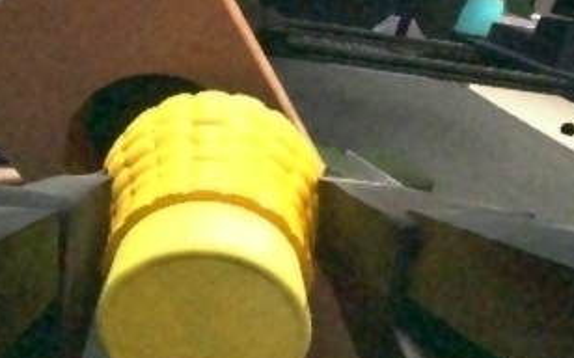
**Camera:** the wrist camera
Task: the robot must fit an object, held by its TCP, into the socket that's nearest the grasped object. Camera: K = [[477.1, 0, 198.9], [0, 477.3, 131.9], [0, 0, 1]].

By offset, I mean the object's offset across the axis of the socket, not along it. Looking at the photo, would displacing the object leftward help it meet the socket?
Yes

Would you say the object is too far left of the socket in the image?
No

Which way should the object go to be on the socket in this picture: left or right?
left

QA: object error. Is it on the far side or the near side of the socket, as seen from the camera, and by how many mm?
Near side, 5 mm
